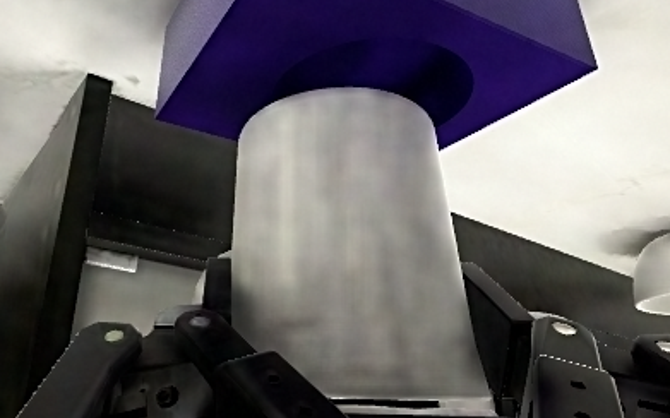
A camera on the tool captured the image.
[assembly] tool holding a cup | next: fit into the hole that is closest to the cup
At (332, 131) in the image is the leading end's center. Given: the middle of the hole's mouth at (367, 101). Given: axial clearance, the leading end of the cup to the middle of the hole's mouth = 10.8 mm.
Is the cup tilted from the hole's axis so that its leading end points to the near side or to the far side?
near side

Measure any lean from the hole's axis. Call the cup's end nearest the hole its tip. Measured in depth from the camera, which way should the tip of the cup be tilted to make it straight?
Away from the camera

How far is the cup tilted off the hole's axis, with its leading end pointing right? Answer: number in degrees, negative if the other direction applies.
-1

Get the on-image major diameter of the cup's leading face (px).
182 px

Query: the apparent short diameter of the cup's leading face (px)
82 px

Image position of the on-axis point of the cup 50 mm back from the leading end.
(341, 279)

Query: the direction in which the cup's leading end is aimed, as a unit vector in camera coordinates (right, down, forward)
[0.03, -0.92, 0.38]

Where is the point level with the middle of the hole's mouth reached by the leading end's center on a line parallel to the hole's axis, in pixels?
(331, 104)
